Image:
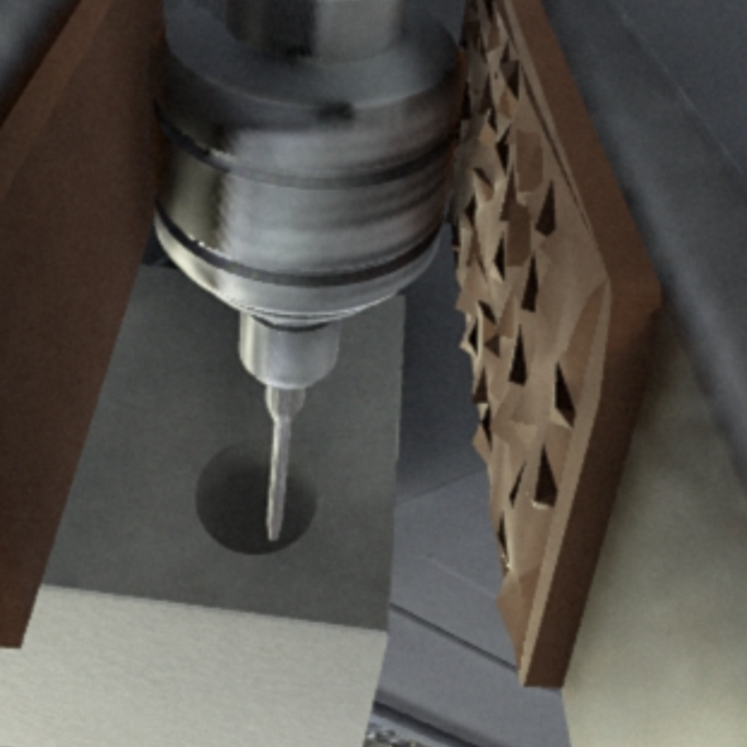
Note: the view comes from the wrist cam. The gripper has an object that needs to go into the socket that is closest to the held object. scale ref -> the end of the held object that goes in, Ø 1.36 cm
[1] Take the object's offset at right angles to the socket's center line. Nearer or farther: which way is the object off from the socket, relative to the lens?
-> Nearer
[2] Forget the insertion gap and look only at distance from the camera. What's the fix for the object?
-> Move it away from the camera.
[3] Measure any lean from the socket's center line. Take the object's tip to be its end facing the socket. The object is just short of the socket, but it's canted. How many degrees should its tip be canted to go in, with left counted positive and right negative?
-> -2°
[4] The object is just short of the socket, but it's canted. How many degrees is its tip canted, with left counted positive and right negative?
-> +2°
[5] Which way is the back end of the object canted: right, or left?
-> It's canted right.
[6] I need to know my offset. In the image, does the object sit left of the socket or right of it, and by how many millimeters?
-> Right of it, 2.0 mm
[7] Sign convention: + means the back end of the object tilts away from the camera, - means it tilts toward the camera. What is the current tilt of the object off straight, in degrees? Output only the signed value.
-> +12
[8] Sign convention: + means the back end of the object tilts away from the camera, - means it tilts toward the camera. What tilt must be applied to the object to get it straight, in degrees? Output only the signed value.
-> -12
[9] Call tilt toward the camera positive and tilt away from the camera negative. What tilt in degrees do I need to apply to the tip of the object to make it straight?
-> -12°
